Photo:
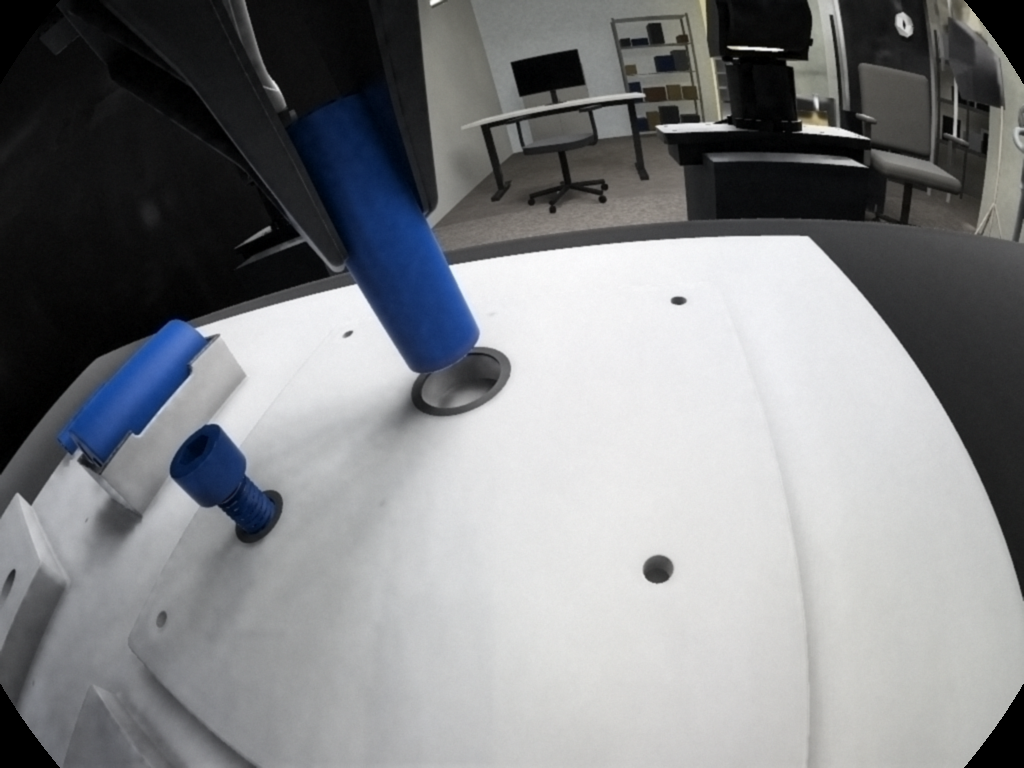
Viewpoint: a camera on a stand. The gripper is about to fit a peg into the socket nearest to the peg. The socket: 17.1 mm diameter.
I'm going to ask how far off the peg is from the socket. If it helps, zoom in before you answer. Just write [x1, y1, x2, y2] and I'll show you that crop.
[50, 60, 590, 600]
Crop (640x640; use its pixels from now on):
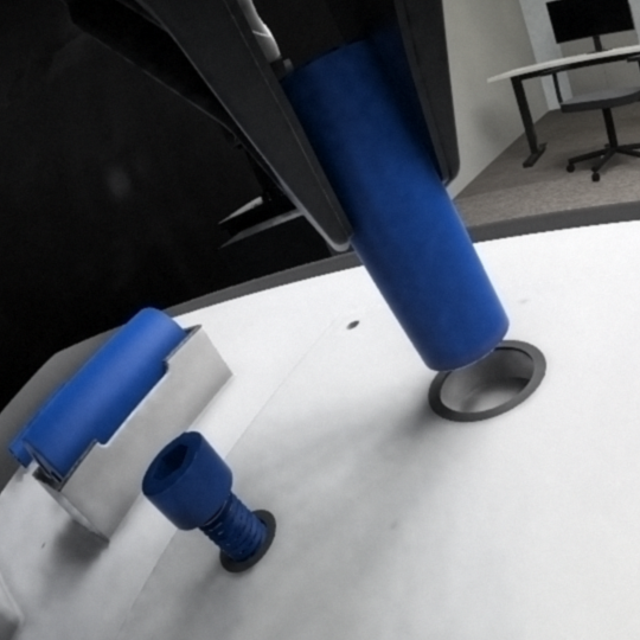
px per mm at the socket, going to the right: 5.9
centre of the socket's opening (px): (485, 377)
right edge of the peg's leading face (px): (508, 318)
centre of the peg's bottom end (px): (466, 340)
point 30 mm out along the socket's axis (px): (421, 215)
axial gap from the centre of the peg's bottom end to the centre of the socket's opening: 6.8 mm
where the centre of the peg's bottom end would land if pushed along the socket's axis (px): (479, 372)

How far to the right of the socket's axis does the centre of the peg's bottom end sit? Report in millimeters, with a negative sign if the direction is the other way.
-0.6

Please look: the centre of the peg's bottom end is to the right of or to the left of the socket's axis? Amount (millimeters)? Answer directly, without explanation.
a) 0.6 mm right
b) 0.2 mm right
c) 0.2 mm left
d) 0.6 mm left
d
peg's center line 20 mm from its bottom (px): (410, 238)

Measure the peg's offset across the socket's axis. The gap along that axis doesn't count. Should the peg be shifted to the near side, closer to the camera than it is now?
Yes

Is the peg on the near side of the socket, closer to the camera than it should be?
No
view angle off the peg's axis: 61°
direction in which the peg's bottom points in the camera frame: [0.34, 0.72, 0.61]
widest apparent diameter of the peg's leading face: 95 px
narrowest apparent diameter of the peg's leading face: 46 px
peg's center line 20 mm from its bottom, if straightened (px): (423, 232)
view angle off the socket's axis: 55°
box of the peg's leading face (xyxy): [424, 311, 510, 373]
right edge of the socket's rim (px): (532, 358)
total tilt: 6°
